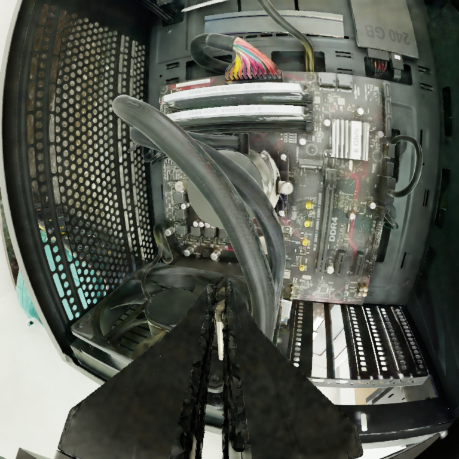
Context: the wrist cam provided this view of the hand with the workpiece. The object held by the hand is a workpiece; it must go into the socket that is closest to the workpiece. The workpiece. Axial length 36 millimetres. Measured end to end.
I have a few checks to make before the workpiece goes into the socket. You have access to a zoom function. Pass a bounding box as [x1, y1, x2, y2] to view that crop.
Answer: [170, 290, 270, 390]
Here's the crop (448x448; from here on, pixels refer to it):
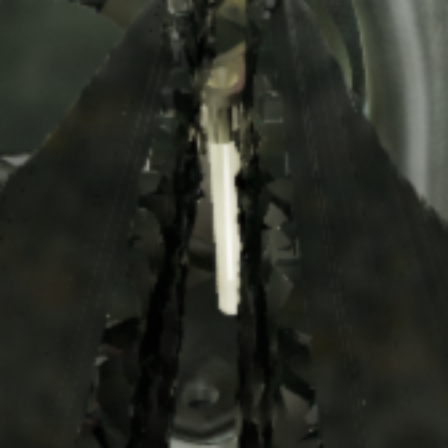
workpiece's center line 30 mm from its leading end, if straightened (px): [224, 123]
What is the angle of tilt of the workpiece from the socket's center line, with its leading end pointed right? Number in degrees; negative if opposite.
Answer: 0
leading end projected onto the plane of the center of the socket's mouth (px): [235, 349]
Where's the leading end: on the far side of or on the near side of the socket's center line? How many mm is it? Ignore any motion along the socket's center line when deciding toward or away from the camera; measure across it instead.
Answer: far side, 7.1 mm
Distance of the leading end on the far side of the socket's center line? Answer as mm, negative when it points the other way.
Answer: 7.1
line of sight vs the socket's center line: 35 deg
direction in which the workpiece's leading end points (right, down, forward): [0.02, 0.95, 0.32]
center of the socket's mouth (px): [199, 395]
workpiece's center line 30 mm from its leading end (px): [223, 122]
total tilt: 0 deg
